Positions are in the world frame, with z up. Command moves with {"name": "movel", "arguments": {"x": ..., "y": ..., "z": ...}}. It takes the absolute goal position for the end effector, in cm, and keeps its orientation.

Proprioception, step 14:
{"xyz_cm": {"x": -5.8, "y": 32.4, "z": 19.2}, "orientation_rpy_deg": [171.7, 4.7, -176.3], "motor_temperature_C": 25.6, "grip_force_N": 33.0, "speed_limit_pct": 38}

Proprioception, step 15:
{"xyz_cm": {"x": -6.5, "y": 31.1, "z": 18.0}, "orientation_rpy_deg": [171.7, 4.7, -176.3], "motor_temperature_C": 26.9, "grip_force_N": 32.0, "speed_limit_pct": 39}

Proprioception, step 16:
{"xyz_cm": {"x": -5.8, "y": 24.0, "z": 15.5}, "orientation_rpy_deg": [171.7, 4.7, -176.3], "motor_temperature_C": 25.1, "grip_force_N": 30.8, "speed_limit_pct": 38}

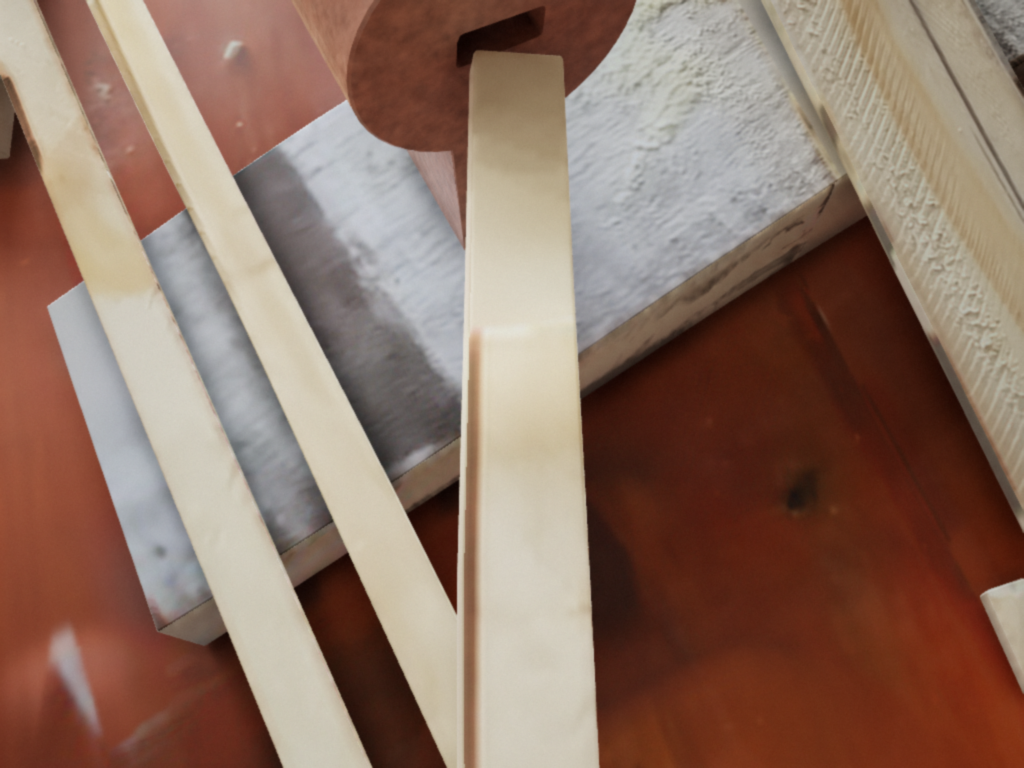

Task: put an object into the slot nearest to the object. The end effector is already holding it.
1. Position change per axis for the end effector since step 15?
{"x": 0.7, "y": -7.1, "z": -2.5}
